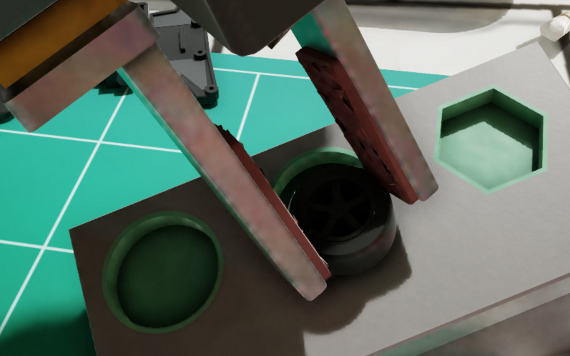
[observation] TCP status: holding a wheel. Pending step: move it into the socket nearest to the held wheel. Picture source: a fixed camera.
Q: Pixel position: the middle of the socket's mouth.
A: (327, 203)

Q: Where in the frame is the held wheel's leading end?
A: (345, 229)

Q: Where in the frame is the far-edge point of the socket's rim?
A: (314, 153)

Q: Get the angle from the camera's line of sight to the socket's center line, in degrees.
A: 23°

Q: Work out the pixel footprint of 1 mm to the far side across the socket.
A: 3.7

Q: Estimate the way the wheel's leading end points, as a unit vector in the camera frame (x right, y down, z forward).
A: [0.23, 0.53, 0.81]

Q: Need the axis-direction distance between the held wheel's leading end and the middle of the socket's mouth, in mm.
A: 3 mm

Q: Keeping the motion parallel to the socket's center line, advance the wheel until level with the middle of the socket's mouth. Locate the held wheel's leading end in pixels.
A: (346, 233)

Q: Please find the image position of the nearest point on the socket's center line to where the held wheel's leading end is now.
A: (325, 198)

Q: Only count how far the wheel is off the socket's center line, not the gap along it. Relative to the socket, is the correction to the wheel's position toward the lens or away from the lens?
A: Away from the lens

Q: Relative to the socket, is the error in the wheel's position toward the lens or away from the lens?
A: Toward the lens

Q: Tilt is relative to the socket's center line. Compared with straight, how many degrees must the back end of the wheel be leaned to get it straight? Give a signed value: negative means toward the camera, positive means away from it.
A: -6°

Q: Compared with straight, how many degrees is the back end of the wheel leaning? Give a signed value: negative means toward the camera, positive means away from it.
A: +6°

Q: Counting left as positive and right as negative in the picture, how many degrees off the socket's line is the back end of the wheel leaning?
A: 2°
